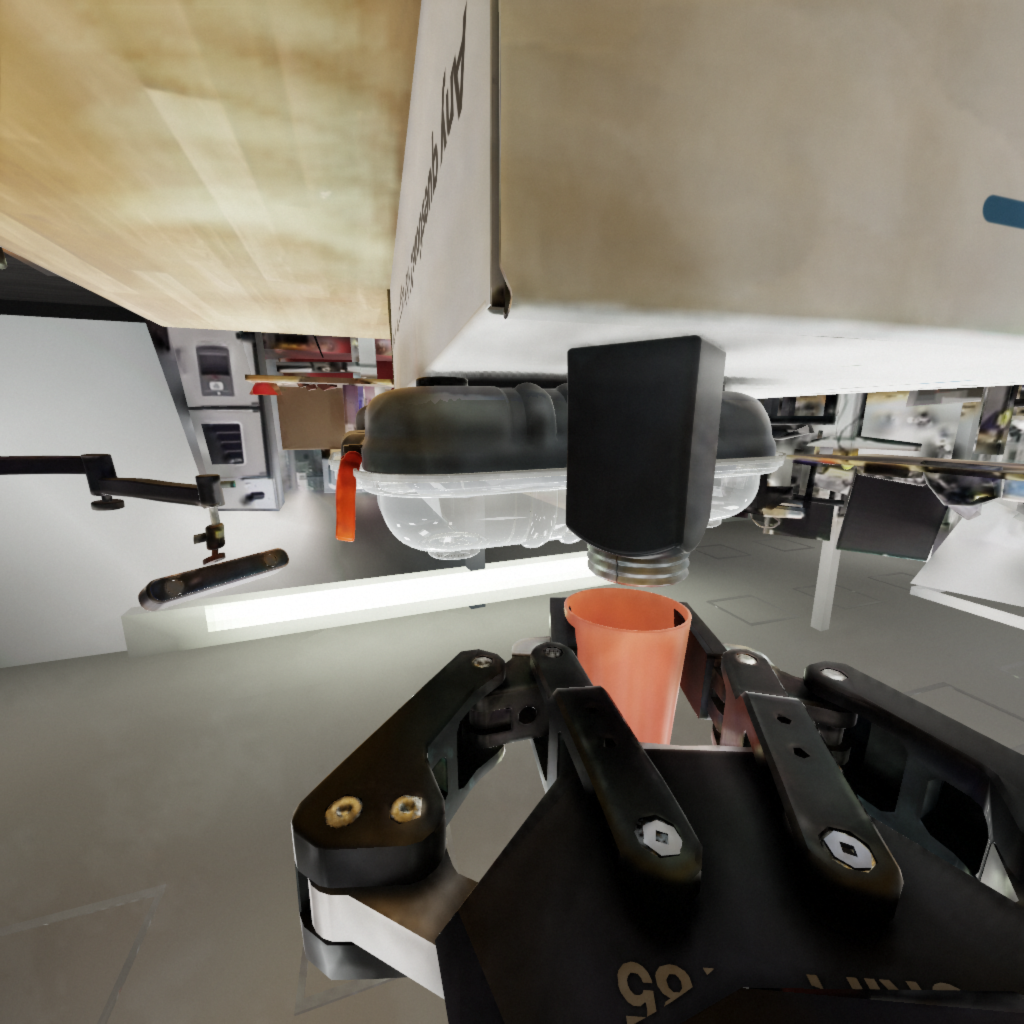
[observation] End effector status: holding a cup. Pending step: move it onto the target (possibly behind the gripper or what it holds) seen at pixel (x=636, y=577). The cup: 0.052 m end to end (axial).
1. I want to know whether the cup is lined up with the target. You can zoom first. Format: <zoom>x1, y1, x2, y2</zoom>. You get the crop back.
<zoom>500, 550, 730, 780</zoom>
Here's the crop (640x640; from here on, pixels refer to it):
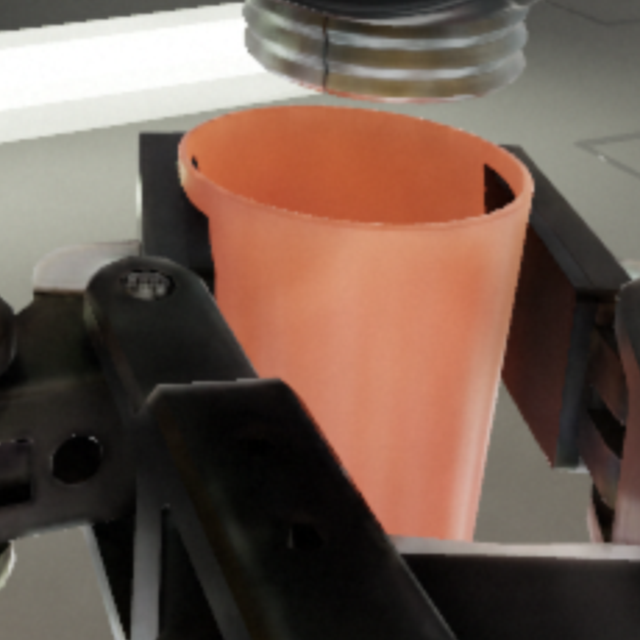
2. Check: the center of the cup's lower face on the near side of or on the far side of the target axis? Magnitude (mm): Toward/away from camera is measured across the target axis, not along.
Far side, 2 mm
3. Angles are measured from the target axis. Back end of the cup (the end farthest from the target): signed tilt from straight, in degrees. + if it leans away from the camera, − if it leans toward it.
-4°
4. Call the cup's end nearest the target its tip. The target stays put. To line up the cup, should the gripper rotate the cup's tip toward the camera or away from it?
Rotate the tip 4° toward the camera.
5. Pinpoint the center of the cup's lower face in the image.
(350, 154)
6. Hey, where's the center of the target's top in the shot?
(380, 77)
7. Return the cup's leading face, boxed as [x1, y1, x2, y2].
[179, 103, 533, 221]
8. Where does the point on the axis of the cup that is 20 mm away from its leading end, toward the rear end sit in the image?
(344, 314)
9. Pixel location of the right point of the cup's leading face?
(536, 171)
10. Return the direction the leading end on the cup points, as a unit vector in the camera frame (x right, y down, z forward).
[0.00, -0.99, -0.13]
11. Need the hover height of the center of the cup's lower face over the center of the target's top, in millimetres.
11 mm
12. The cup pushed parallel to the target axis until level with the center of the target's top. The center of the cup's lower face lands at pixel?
(354, 68)
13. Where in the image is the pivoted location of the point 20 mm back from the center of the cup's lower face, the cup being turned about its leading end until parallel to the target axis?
(342, 308)
